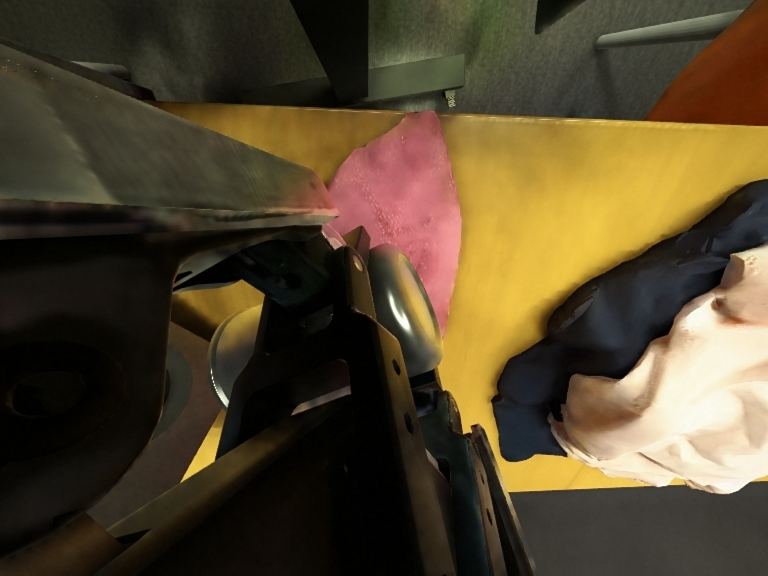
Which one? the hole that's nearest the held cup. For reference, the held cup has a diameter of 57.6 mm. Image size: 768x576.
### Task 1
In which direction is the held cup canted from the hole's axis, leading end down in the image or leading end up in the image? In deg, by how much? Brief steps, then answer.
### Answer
Leading end at [266, 362]
50 mm back along its center line: [350, 328]
If it were straight, that would be at [344, 349]
The difference has a component of 21.2 px up in the image
At about 2.42 px/mm, that's 21.2 / 2.42 = 8.8 mm
Its back end leans asin(8.8 / 50) = 10° that way, so its leading end points down in the image
Final answer: down, 10°
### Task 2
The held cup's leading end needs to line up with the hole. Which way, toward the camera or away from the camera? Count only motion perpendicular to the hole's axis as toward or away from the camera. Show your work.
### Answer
Leading end at [266, 362], hole at [128, 392]
Gap along the axis ≈ 86.1 mm
Pushed straight in, it lands at [186, 376]
Its miss has a component of 58.1 px away from the camera
Scale that way ≈ 2.12 px/mm
Offset = 58.1 / 2.12 = 27.4 mm
Final answer: toward
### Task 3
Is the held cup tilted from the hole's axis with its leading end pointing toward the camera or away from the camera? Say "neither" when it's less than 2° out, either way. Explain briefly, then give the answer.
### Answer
Leading end at [266, 362]
50 mm back along its center line: [350, 328]
If it were straight, that would be at [344, 349]
The difference has a component of 11.8 px away from the camera
At about 1.53 px/mm, that's 11.8 / 1.53 = 7.7 mm
Its back end leans asin(7.7 / 50) = 9° that way, so its leading end points toward the camera
Final answer: toward
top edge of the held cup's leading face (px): [257, 308]
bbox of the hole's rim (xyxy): [34, 337, 192, 458]
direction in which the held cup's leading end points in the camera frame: [-0.87, 0.39, 0.29]
